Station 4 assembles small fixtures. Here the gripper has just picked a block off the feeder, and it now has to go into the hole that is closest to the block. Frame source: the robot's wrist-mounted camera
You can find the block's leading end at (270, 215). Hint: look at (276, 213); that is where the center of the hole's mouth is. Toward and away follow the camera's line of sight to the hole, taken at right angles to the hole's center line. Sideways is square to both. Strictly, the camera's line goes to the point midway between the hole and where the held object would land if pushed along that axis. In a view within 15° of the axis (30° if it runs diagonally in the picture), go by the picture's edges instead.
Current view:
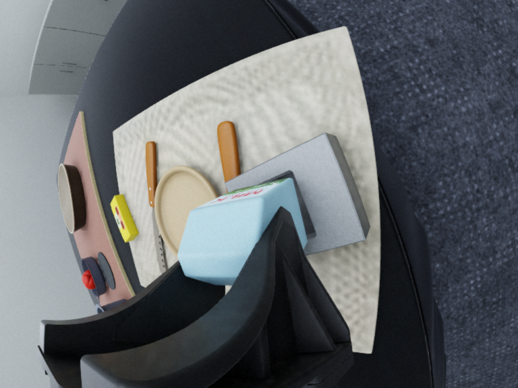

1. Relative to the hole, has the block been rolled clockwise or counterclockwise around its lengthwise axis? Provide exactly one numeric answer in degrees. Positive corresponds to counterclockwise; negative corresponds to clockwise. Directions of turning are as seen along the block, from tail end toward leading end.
-10
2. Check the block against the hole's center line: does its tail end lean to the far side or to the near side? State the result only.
near side
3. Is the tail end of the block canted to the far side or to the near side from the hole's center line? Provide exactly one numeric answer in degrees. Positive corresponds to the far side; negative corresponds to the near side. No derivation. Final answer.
-6
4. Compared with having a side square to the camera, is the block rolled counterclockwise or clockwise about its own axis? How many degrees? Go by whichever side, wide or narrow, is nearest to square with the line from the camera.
clockwise, 31°
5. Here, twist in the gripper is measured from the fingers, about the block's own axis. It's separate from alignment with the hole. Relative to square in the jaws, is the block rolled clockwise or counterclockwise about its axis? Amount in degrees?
clockwise, 10°
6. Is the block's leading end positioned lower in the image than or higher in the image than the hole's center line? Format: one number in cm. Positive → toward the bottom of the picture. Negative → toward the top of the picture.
-0.03
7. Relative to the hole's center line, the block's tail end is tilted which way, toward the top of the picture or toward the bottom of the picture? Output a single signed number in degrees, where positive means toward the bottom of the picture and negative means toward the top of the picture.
8
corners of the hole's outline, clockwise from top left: (240, 192), (291, 169), (317, 236), (262, 250)
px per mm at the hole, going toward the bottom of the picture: 1.3
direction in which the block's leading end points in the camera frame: [0.38, -0.23, 0.89]
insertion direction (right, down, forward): [0.53, -0.15, 0.84]
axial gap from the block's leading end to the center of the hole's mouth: 0.83 cm
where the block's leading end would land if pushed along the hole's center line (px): (276, 212)
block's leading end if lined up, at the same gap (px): (271, 215)
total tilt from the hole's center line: 10°
